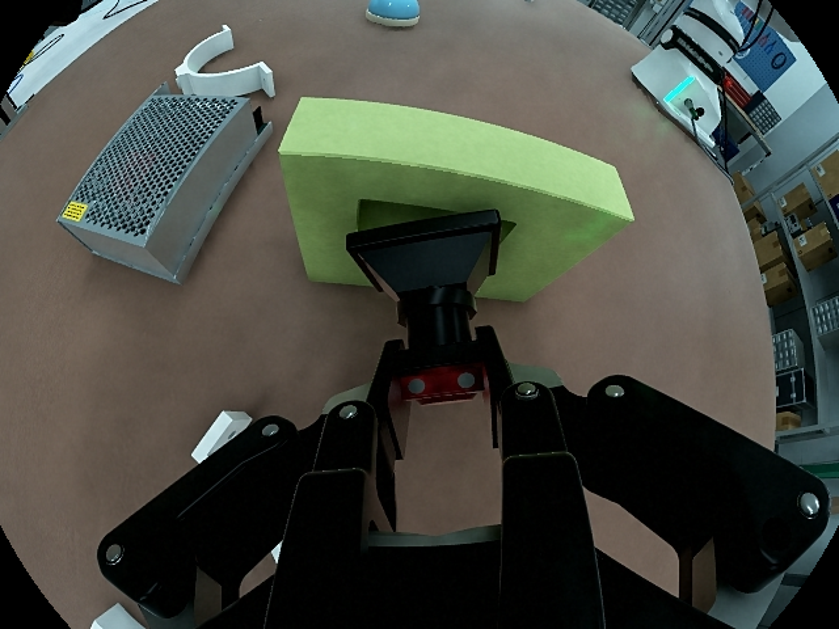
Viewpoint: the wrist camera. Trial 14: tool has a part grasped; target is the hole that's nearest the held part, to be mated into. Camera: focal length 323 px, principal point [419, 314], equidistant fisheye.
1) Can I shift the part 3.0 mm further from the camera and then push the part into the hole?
No. Swing the part's back end 7° to the left, pivoting on its leading end. Twist it 21° clockwise, as seen from its back end. Then make that move, and slide it straight in.

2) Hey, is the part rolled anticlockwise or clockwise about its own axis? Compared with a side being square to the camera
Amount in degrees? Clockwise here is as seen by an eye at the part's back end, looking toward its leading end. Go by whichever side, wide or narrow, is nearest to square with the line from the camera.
4° anticlockwise

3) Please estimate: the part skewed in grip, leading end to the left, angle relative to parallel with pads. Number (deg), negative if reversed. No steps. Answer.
0
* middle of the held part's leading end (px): [428, 247]
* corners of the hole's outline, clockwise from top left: [357, 198], [518, 223], [474, 274], [354, 260]
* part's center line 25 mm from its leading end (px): [435, 309]
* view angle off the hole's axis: 59°
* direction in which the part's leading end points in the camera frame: [-0.10, -0.94, 0.32]
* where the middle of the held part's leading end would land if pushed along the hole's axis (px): [428, 238]
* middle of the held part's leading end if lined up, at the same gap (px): [427, 251]
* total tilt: 7°
